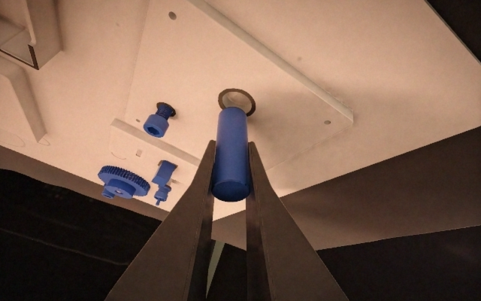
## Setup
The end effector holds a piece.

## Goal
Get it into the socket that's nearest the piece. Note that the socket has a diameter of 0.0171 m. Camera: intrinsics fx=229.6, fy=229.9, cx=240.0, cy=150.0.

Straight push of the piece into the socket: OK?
Not yet. Tilt the piece's tail end 10.6° to the left and 13.4° further from the camera, pivoting on its leading end. Shift the piece 6 mm nearer to the camera. Then slide it straight in.

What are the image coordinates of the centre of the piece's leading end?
(232, 118)

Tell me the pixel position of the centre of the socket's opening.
(236, 103)

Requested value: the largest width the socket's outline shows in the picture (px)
31 px

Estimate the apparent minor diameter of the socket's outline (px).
22 px

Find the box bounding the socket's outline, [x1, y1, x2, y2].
[221, 91, 251, 114]

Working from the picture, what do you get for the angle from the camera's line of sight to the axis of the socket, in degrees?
46.2°

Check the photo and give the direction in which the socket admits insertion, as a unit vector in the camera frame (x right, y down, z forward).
[0.23, -0.81, 0.55]

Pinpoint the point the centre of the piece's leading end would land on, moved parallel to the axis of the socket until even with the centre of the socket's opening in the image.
(235, 110)

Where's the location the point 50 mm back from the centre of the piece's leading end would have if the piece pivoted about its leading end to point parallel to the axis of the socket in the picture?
(205, 199)
